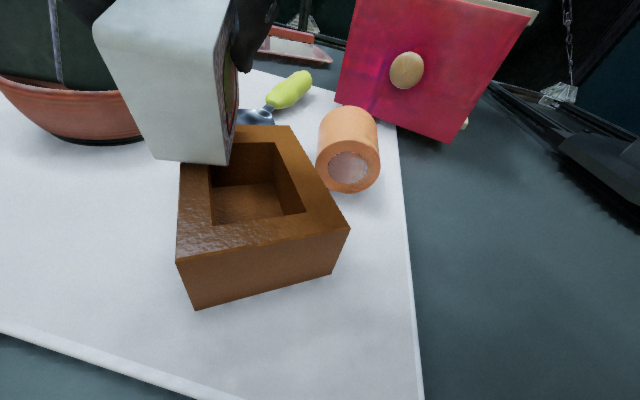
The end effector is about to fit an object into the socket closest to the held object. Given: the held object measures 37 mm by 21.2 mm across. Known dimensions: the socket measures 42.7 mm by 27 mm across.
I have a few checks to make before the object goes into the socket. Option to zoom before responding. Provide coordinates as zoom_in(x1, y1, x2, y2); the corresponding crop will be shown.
zoom_in(40, 0, 430, 390)
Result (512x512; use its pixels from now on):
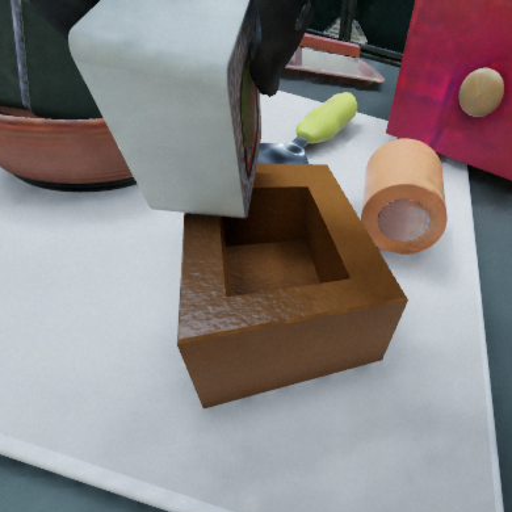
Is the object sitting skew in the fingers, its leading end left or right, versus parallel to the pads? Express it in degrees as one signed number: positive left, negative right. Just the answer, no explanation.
0
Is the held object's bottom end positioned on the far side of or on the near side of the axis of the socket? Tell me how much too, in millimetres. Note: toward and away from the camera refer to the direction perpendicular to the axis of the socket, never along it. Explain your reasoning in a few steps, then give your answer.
Leading end at (215, 168), socket at (276, 228)
Gap along the axis ≈ 5.8 mm
Pushed straight in, it lands at (218, 187)
Its miss has a component of 42.0 px to the far side
Scale that way ≈ 2.0 px/mm
Offset = 42.0 / 2.0 = 21.0 mm
So: 21.0 mm to the far side
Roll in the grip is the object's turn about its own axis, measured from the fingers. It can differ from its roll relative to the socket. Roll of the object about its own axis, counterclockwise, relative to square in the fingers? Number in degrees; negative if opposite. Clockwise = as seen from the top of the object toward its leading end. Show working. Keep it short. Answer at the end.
Across its leading end, its midline runs from (173, 163) to (255, 174)
Square in the fingers, that would run from (171, 168) to (255, 169)
So it's rolled about 11° clockwise
So: -11
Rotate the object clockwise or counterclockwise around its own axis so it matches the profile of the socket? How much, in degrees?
14° counterclockwise
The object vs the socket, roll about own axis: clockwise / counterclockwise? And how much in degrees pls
14° clockwise
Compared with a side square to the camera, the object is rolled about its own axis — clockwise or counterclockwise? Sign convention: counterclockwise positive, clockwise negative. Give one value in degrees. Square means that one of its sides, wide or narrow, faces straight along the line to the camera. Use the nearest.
-18
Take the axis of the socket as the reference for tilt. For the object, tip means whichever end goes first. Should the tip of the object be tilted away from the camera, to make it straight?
No
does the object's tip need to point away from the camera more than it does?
no
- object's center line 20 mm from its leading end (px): (200, 99)
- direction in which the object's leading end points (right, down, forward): [-0.24, 0.53, 0.81]
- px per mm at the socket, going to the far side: 2.3
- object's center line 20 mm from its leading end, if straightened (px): (203, 89)
